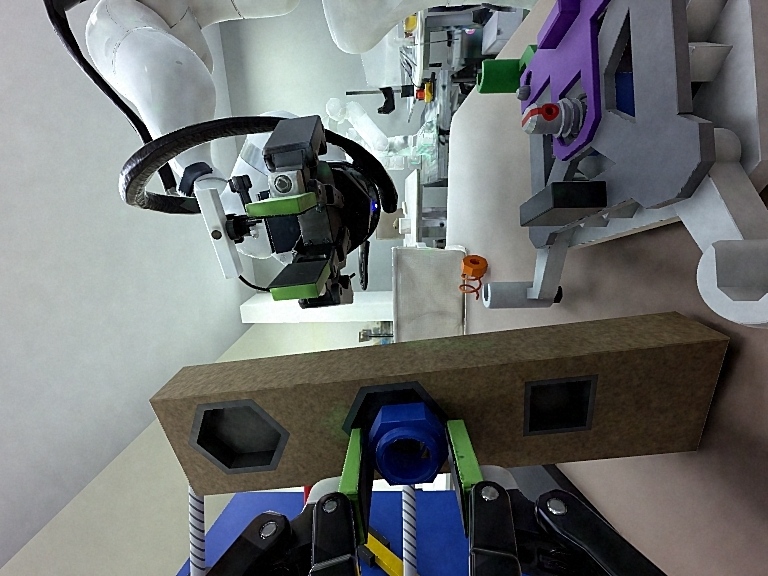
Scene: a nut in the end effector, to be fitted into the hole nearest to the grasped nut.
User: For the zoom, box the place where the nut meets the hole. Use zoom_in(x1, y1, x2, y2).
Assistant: zoom_in(310, 350, 500, 540)
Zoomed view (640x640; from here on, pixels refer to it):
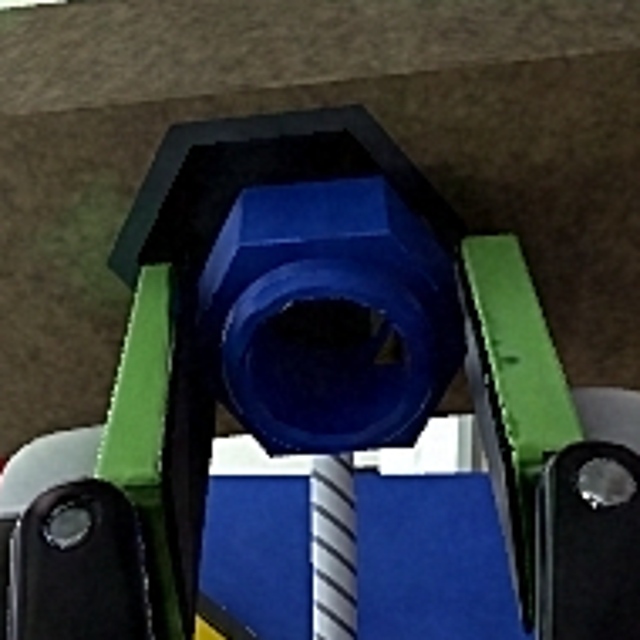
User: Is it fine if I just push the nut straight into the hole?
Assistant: Not yet. Swing the nut's rear end 7° away from the viewer, pivoting on its leading end. Shift the nut 5.4 mm to the left and 2.8 mm toward the viewer. Then push it straight in.
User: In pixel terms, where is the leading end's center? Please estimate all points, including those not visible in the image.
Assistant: [325, 285]
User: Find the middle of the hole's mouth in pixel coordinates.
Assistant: [285, 246]
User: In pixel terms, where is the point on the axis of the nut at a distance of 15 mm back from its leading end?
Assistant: [328, 366]
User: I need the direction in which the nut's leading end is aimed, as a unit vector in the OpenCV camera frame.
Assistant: [0.04, -0.24, 0.97]
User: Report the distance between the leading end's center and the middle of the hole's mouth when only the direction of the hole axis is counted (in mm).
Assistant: 4.8 mm
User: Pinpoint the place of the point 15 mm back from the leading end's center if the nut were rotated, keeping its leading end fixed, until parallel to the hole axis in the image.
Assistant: [332, 377]
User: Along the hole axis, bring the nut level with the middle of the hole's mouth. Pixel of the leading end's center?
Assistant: [323, 259]
